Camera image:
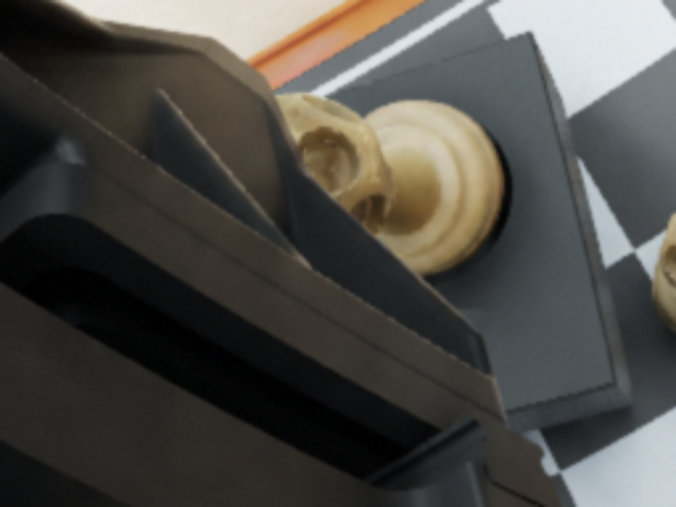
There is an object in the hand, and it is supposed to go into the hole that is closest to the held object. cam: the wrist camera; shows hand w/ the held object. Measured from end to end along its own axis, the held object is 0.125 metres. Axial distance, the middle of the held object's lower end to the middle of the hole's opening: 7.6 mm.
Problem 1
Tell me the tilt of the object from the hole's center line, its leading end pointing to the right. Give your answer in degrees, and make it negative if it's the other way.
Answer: 11

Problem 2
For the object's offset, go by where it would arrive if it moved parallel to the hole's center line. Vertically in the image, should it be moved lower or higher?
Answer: Higher

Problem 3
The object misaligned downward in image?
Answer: Yes

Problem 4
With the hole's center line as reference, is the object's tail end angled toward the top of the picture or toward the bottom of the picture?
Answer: Down

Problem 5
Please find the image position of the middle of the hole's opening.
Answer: [418, 196]

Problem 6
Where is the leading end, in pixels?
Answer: [421, 189]

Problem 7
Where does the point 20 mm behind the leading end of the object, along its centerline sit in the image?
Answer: [379, 188]

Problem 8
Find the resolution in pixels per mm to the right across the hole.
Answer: 4.6

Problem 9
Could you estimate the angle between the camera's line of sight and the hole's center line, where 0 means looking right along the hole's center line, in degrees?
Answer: 21

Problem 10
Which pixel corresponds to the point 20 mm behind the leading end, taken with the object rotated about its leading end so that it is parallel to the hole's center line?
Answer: [395, 162]

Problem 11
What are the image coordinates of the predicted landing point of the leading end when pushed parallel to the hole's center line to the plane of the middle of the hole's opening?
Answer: [430, 198]
